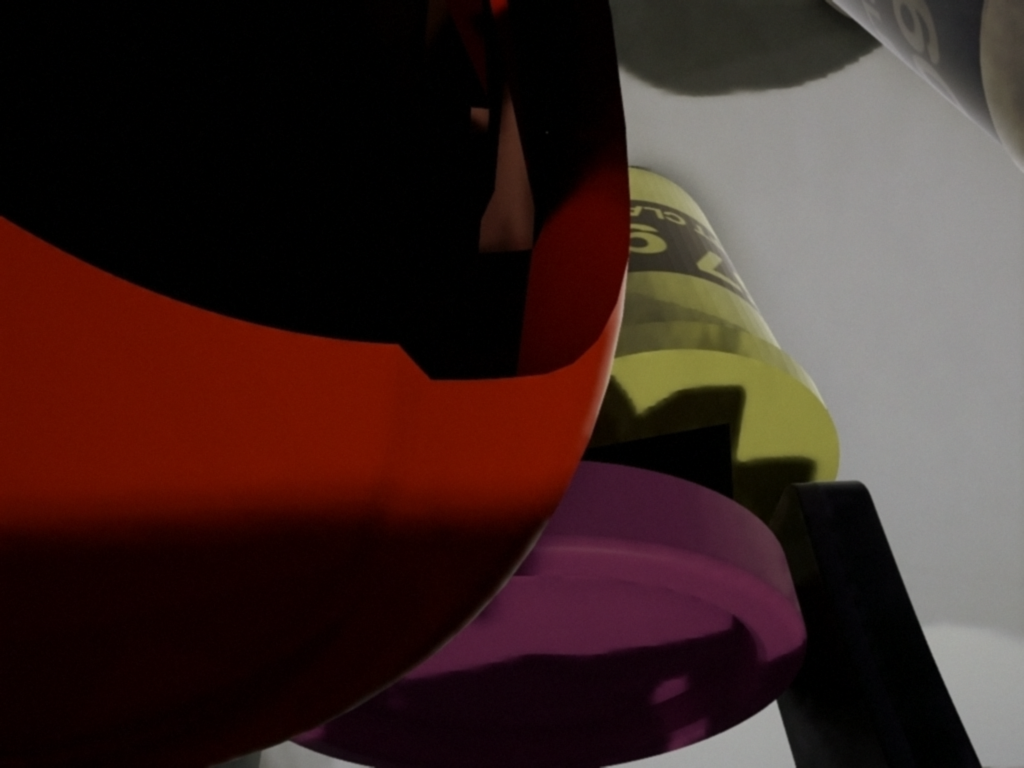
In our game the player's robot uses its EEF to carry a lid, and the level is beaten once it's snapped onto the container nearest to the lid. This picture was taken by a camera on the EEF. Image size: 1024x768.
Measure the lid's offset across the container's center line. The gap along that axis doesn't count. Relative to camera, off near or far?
Near

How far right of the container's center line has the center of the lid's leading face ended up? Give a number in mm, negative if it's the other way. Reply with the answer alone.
-16

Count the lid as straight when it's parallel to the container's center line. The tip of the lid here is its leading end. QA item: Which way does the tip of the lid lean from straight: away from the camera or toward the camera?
The tip leans 8° toward the camera.

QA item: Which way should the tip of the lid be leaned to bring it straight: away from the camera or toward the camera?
The tip should be leaned 8° away from the camera.

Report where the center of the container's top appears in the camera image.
(652, 492)

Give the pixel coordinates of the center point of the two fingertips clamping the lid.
(511, 508)

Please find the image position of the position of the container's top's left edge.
(470, 519)

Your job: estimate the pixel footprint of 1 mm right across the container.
8.1

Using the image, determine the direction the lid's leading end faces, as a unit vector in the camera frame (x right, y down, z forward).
[-0.05, -0.76, 0.65]

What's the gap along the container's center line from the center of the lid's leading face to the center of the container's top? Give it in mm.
23 mm

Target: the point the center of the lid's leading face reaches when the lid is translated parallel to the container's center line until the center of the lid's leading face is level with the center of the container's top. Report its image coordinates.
(505, 441)

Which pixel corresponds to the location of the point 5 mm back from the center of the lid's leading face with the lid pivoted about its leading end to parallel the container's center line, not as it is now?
(520, 663)
